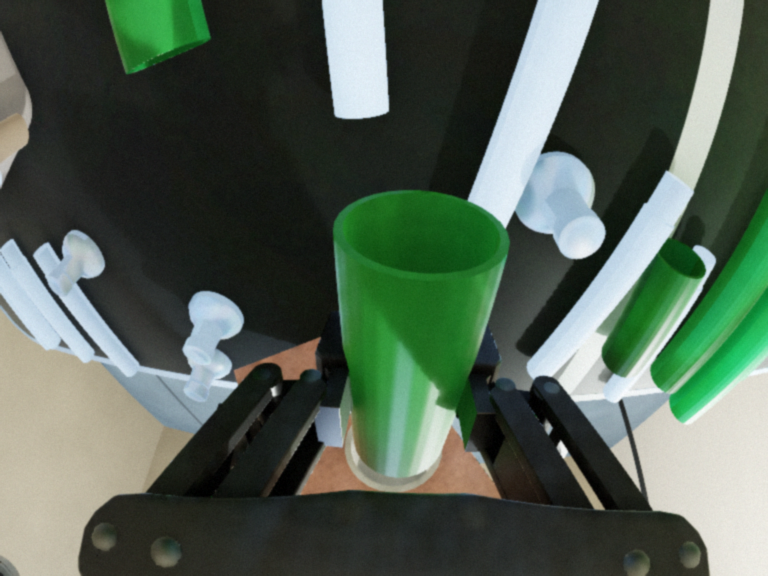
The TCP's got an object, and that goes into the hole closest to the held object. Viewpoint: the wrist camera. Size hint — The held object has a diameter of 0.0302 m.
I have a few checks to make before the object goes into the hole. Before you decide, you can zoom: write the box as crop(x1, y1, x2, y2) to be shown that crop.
crop(120, 116, 580, 576)
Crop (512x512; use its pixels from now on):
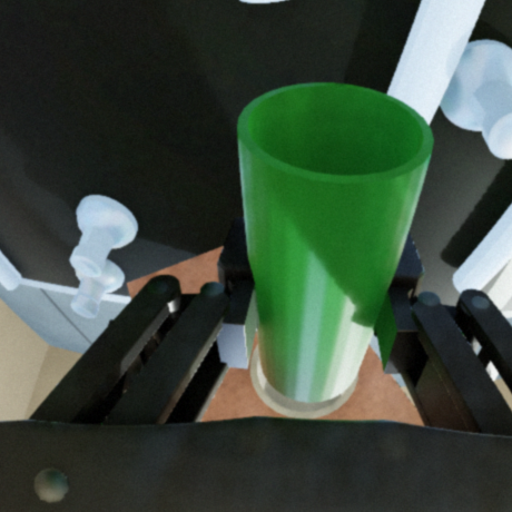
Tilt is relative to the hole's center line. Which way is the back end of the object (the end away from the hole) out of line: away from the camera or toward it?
Away from the camera
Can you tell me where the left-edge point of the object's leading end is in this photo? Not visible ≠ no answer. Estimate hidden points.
[260, 351]
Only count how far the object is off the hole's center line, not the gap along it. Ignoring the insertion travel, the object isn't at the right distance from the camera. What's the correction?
Move it farther from the camera.
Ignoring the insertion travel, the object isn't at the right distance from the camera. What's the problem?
It's too close to the camera.
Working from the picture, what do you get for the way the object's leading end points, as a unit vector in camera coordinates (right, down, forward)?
[-0.02, 0.77, 0.64]
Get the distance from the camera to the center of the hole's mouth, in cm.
14.4 cm
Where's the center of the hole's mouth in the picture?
[304, 367]
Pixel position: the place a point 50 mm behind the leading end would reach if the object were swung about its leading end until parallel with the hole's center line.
[319, 261]
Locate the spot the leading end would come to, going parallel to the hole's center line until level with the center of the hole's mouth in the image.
[307, 380]
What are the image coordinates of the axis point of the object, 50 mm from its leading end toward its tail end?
[323, 248]
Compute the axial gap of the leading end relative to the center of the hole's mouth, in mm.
24.5 mm
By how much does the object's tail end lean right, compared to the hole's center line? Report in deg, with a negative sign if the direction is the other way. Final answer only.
+1
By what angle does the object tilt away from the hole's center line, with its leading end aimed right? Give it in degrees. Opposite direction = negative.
-1
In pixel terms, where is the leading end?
[310, 356]
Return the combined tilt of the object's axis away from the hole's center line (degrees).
4°
